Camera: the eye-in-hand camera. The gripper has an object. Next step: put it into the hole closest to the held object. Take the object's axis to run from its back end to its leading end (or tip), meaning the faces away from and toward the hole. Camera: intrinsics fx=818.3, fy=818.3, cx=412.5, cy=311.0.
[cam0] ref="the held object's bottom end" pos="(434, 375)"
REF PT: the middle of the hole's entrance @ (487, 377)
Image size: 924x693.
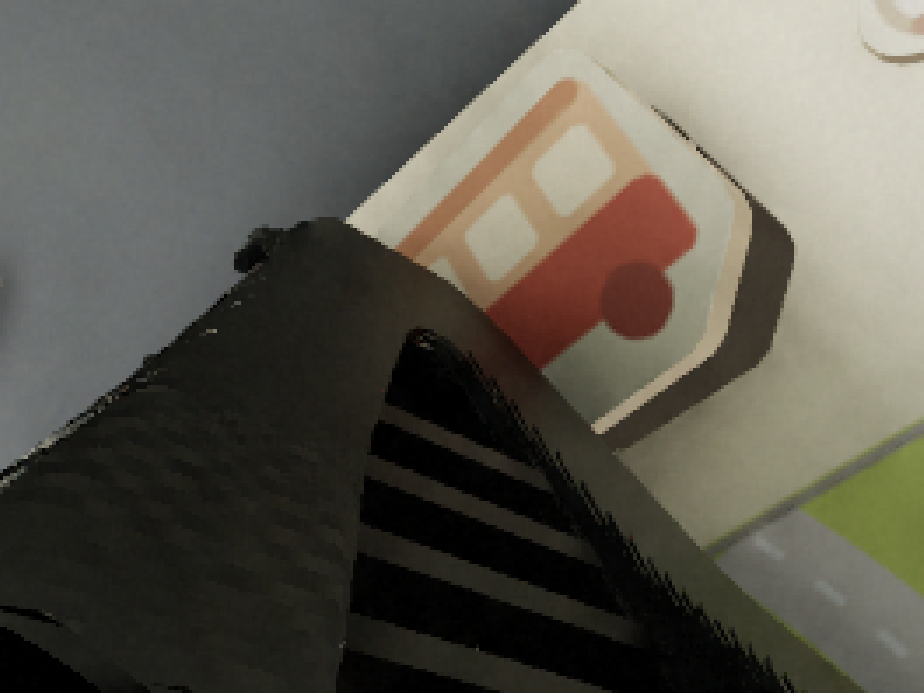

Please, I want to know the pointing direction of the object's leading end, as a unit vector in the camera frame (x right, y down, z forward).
[0.64, 0.07, 0.76]
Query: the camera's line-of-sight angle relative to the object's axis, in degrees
38.3 deg
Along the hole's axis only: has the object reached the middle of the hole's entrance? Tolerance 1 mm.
no
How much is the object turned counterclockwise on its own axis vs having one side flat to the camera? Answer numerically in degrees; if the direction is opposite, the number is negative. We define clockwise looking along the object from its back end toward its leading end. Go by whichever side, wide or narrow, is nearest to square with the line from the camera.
+35.4
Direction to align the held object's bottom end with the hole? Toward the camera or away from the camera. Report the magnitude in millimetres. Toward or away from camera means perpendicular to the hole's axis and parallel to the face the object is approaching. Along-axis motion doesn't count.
toward, 0.5 mm
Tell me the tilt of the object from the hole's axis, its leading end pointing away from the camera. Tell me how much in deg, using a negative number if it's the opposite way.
-9.3
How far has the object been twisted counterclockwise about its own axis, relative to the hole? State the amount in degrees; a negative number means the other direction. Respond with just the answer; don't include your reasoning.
+0.8
